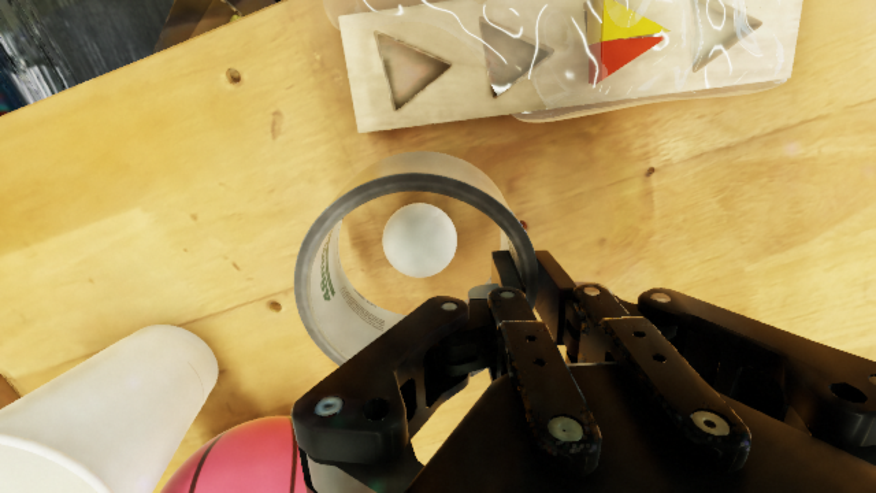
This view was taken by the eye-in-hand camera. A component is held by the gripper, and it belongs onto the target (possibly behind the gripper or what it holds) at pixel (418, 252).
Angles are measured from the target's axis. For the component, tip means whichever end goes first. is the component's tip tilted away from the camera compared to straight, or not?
no

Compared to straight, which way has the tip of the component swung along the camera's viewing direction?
Toward the camera

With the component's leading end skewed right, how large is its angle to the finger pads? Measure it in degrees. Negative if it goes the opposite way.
0

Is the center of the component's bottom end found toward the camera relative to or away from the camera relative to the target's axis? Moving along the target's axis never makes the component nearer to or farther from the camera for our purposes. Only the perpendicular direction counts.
Toward

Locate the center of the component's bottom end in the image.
[418, 244]

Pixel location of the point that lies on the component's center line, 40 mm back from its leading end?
[414, 281]

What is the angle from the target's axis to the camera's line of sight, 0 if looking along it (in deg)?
20°

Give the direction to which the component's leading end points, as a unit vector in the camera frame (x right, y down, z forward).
[0.00, -0.37, 0.93]

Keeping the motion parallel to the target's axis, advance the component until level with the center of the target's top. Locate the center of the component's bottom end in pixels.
[418, 242]

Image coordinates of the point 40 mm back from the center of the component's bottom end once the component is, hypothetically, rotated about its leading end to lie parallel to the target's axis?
[414, 277]
